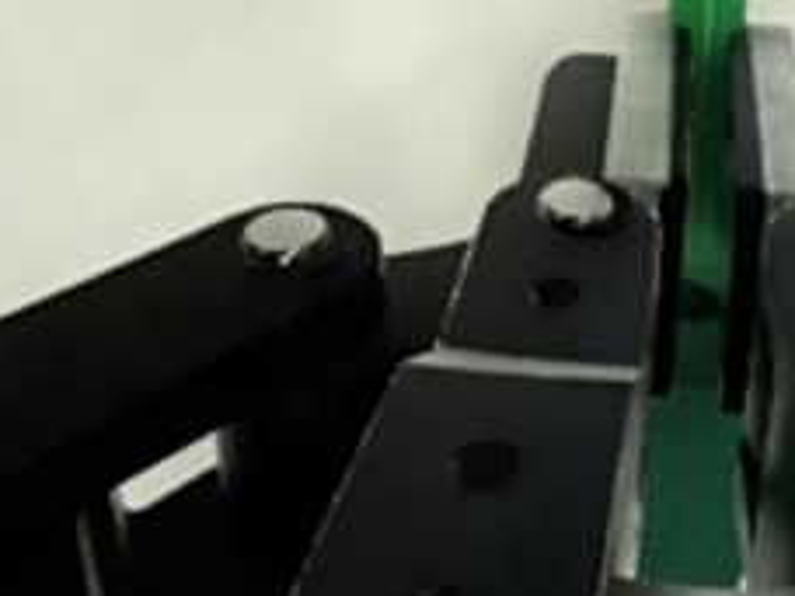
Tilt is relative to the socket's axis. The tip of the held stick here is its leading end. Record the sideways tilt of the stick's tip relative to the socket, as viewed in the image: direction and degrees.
Right, 7.0°
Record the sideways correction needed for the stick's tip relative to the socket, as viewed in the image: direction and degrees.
Left, 7.0°
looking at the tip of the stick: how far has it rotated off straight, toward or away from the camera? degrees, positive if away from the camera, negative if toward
+4.1°
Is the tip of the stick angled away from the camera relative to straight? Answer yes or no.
yes
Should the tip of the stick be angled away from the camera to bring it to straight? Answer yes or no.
no
